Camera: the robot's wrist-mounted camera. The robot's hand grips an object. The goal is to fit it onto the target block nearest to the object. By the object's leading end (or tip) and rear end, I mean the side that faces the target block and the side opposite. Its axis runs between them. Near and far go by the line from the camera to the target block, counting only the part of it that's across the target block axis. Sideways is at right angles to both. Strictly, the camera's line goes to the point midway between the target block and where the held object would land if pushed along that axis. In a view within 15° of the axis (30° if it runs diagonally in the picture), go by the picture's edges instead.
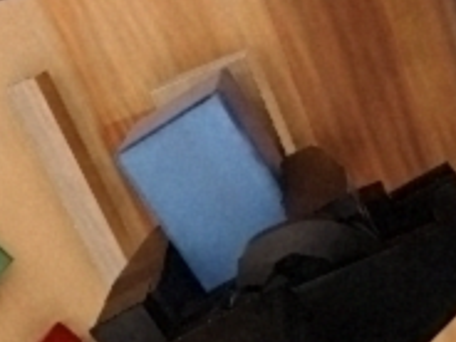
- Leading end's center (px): (239, 187)
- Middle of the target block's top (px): (240, 173)
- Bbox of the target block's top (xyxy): [147, 52, 328, 281]
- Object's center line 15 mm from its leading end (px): (235, 204)
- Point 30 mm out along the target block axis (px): (222, 214)
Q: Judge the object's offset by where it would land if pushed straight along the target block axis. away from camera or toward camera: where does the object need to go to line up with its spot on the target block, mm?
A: toward camera, 2.6 mm
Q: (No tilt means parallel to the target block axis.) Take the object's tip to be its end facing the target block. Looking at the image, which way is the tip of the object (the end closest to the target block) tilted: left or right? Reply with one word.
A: left
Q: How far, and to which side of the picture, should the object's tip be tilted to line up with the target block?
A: 3° to the right
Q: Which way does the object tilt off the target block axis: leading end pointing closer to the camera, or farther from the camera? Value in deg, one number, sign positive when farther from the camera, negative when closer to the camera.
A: 5
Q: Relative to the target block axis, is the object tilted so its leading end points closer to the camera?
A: No
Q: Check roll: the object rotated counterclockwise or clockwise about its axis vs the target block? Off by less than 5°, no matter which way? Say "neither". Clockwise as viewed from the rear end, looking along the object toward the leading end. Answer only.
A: Counterclockwise
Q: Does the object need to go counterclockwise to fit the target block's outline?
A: No
